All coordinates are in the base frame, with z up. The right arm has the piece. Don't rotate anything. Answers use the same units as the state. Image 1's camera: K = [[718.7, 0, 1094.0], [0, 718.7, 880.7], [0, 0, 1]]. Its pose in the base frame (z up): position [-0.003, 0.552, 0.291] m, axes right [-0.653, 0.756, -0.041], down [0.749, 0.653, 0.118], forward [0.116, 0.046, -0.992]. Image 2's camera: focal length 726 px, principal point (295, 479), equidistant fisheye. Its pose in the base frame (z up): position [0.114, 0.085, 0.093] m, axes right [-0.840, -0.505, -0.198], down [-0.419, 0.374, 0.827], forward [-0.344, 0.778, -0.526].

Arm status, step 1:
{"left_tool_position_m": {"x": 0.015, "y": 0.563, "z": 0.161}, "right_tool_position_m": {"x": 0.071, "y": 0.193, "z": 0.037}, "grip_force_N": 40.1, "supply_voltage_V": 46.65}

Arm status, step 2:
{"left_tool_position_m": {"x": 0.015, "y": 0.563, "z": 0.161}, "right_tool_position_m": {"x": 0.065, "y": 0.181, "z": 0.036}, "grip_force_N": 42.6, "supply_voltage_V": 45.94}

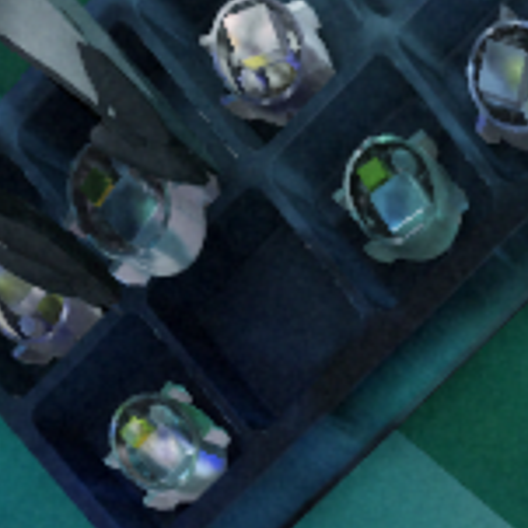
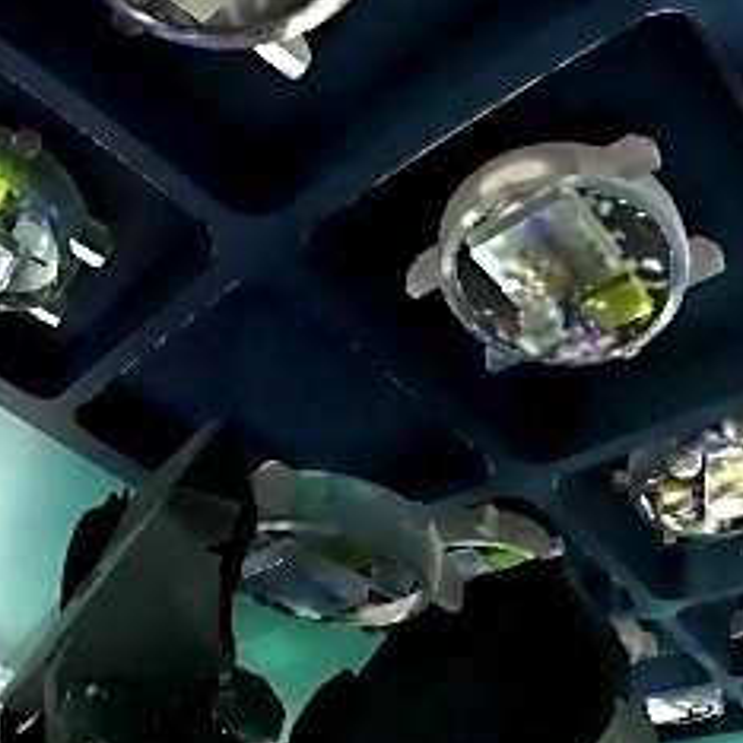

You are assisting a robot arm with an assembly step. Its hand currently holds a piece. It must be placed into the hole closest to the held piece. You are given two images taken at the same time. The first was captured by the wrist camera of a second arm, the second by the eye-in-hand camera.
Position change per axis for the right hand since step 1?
{"x": -0.006, "y": -0.012, "z": -0.001}
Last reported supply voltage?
45.94 V
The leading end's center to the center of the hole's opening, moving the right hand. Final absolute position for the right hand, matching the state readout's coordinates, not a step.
{"x": 0.073, "y": 0.196, "z": 0.015}
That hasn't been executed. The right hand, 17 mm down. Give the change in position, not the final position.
{"x": 0.000, "y": 0.000, "z": -0.017}
